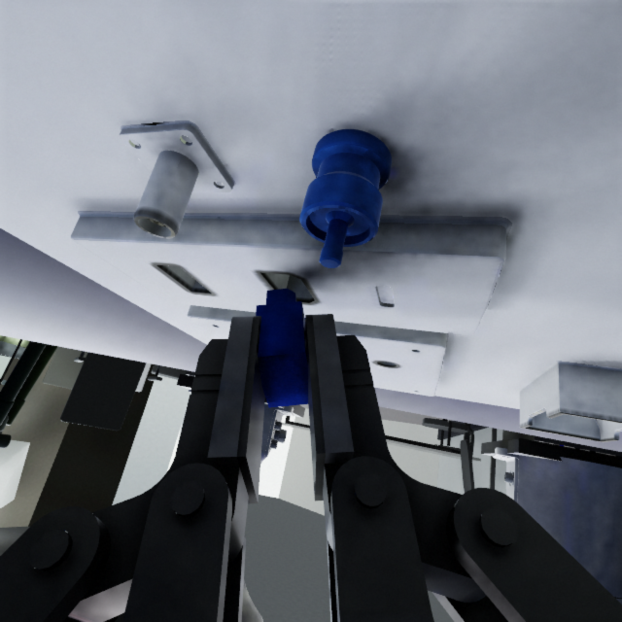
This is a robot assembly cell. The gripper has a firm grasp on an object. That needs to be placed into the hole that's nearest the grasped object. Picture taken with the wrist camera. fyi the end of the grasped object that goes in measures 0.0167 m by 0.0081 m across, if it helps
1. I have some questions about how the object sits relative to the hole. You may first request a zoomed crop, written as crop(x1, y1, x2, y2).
crop(190, 240, 350, 400)
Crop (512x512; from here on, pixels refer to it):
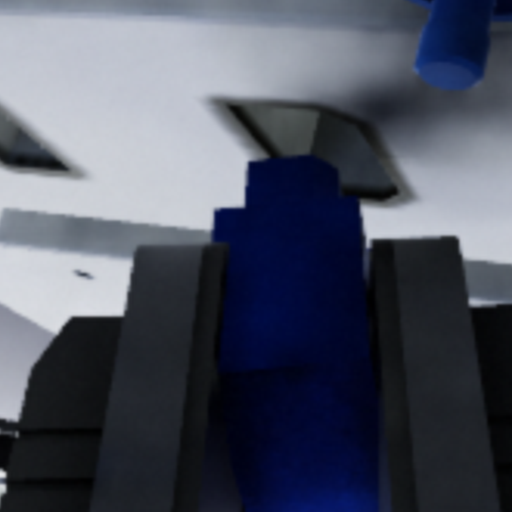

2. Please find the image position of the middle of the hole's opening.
[321, 157]

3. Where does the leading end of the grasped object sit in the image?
[304, 224]

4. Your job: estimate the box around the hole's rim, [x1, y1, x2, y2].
[227, 105, 398, 200]

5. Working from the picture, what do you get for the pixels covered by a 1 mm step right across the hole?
10.7

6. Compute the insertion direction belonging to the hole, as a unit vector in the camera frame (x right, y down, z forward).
[0.20, -0.93, 0.32]

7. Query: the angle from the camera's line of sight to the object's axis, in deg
43°

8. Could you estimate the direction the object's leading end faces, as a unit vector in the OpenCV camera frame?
[-0.06, -0.68, 0.73]

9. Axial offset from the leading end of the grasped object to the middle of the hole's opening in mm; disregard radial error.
6.8 mm

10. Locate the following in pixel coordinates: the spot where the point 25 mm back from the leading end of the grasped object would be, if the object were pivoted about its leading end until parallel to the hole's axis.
[239, 495]

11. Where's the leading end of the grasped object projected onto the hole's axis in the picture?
[305, 224]

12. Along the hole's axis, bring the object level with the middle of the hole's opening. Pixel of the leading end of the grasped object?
[320, 157]

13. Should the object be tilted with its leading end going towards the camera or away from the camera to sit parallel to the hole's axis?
towards

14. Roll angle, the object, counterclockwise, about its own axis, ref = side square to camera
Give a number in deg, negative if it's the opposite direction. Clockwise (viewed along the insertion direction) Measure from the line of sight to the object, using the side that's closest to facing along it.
8

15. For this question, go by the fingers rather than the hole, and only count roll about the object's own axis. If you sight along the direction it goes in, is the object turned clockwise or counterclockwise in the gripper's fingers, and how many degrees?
Counterclockwise, 6 degrees

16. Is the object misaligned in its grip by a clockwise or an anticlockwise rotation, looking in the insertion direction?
Anticlockwise

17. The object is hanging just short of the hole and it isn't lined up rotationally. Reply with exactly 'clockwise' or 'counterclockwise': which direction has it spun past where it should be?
clockwise

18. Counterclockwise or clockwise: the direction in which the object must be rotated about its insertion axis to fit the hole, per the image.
counterclockwise

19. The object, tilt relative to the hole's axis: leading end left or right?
left

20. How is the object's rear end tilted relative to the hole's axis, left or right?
right
